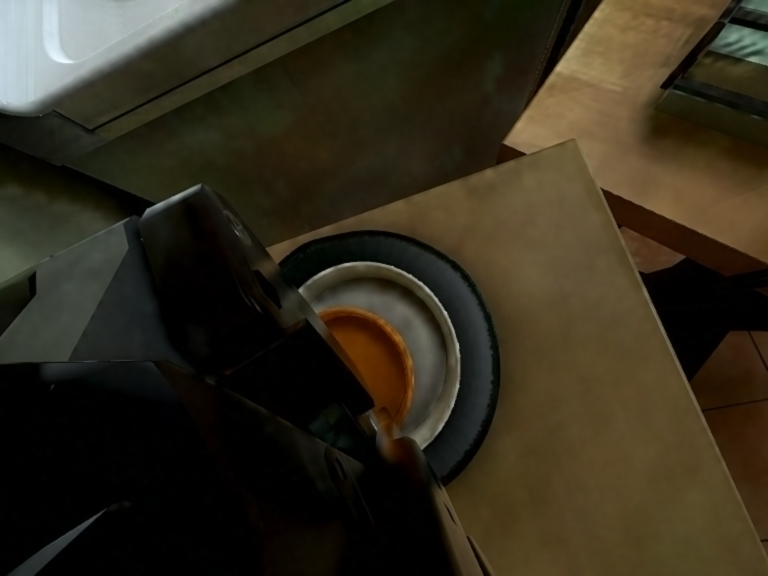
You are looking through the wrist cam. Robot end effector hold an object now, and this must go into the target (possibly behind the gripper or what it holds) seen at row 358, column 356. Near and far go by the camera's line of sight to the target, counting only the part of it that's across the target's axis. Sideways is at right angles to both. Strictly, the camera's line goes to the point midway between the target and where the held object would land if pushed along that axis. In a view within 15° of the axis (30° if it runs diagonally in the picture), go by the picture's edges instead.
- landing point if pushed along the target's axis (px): (353,372)
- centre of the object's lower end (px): (350,374)
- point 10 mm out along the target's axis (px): (349,361)
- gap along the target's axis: 5 mm
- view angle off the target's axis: 20°
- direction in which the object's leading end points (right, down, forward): [0.24, 0.12, 0.96]
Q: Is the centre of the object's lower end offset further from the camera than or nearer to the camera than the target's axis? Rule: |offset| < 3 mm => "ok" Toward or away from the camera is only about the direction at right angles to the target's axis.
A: further
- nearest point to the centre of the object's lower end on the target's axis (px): (353,360)
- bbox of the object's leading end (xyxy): [293, 310, 414, 442]
